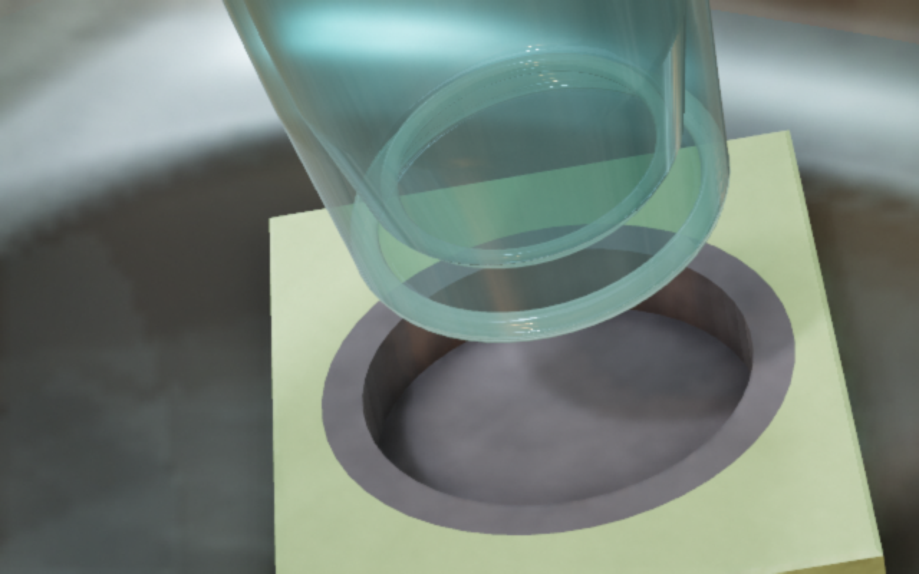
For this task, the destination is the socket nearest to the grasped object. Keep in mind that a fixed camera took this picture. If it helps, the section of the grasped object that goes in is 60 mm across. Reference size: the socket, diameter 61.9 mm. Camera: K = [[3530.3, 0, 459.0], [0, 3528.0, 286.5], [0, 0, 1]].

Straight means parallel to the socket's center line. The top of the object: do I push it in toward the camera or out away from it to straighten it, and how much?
Out away from the camera, 5.5 degrees
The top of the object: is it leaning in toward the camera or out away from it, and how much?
In toward the camera, 5.5 degrees
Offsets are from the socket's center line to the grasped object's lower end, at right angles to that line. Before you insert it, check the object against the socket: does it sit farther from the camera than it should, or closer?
Closer
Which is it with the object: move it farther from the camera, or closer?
Move it farther from the camera, 3.5 mm.
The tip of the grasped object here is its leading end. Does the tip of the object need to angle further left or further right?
Further left
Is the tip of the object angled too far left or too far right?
Too far right
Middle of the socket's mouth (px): (556,371)
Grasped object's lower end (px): (541,208)
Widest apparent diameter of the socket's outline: 394 px
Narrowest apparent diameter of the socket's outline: 249 px
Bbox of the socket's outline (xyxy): [362, 248, 753, 505]
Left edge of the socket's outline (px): (362,409)
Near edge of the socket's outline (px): (581,499)
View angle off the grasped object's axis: 48.1°
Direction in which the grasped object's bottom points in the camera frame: [0.24, 0.70, 0.68]
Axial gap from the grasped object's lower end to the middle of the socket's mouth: 34.4 mm
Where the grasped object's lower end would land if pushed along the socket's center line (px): (575,382)
